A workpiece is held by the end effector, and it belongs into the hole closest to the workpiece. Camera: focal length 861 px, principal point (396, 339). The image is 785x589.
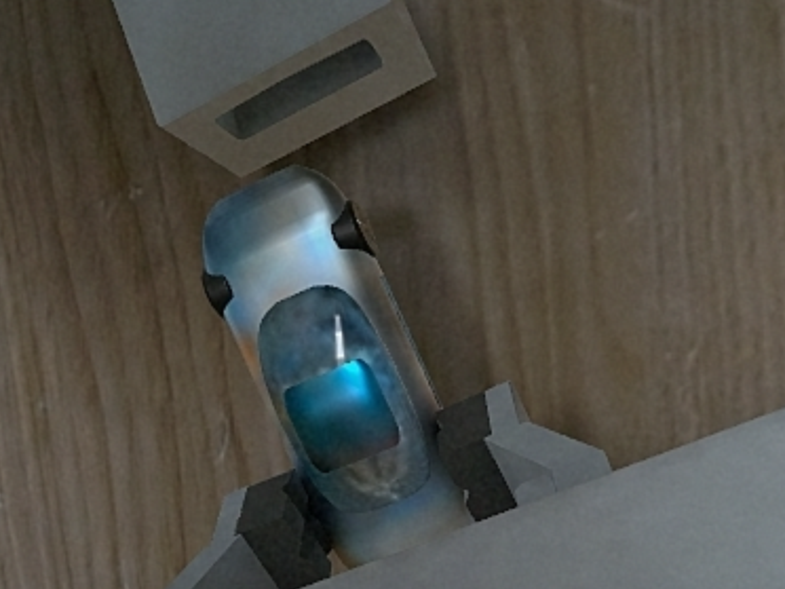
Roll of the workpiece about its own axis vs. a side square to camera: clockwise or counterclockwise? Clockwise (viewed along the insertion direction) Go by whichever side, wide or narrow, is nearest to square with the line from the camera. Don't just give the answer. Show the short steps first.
Across its leading end, its midline runs from (206, 206) to (303, 159)
Square to the camera, that would run from (202, 205) to (305, 160)
So it's rolled about 17° counterclockwise
=> counterclockwise

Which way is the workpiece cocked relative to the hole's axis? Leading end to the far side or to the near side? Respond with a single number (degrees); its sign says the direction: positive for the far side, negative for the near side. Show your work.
If it were straight, the workpiece would be seen about 66° from end-on
It's seen about 83° from end-on
Its rear end leans 83 - 66 = 17° to the far side, so its leading end points to the near side
=> -17

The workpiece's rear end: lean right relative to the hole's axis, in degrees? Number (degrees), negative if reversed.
3

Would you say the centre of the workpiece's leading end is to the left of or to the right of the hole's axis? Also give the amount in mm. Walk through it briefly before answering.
Leading end at (254, 183), hole at (299, 91)
Gap along the axis ≈ 15.6 mm
Pushed straight in, it lands at (226, 110)
Its miss has a component of 74.9 px left
Scale that way ≈ 5.29 px/mm
Offset = 74.9 / 5.29 = 14.2 mm
=> 14.2 mm left

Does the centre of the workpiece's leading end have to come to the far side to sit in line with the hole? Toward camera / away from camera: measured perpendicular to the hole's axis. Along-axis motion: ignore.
yes

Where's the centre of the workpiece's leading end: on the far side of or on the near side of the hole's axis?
near side
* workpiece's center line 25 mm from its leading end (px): (310, 307)
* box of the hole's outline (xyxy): [209, 35, 386, 141]
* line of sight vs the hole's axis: 61°
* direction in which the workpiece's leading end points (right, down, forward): [-0.41, -0.91, -0.10]
